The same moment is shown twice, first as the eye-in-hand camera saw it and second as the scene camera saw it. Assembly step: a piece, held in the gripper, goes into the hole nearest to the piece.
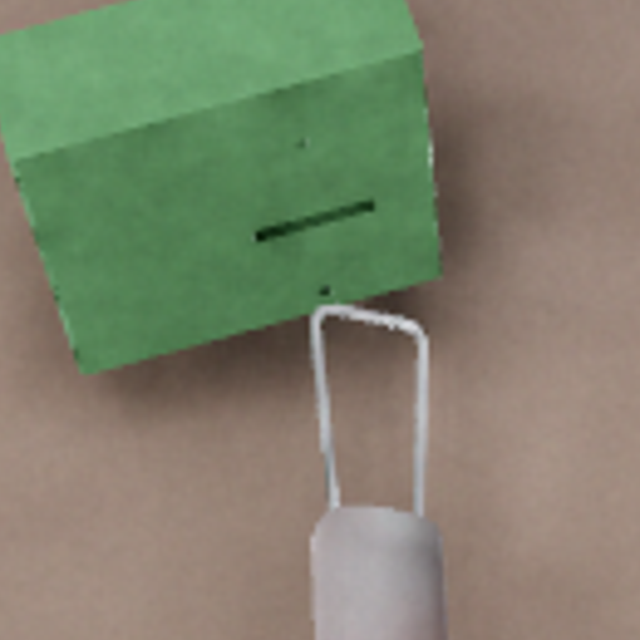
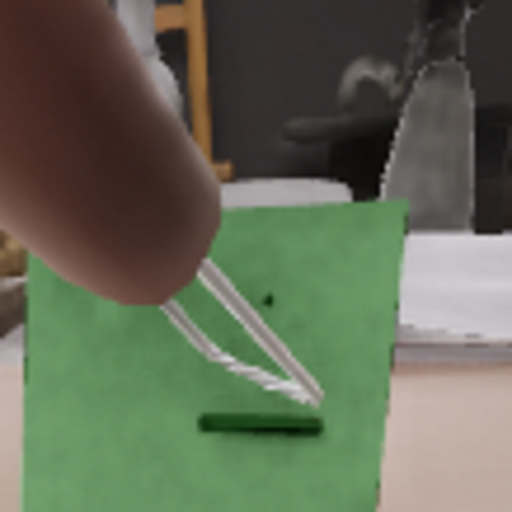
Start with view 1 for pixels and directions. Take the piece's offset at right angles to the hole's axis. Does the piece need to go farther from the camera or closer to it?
Farther from the camera, by 1.8 mm.

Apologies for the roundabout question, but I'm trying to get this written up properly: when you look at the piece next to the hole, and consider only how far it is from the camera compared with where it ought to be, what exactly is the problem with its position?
It's too close to the camera

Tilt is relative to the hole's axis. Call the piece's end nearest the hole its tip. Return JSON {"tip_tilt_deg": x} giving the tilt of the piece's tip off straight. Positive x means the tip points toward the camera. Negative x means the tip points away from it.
{"tip_tilt_deg": -9}

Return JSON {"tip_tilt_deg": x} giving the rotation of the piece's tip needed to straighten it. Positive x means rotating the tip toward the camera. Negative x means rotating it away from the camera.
{"tip_tilt_deg": 9}

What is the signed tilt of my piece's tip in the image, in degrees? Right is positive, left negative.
12°

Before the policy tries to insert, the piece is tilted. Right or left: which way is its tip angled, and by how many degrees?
Right, 12 degrees

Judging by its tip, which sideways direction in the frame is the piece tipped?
Right

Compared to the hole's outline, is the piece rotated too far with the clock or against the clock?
with

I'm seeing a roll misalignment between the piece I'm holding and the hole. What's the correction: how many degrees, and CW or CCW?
24° CCW

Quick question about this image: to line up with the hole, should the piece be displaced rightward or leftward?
It should be displaced leftward.

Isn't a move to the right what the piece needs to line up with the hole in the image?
No
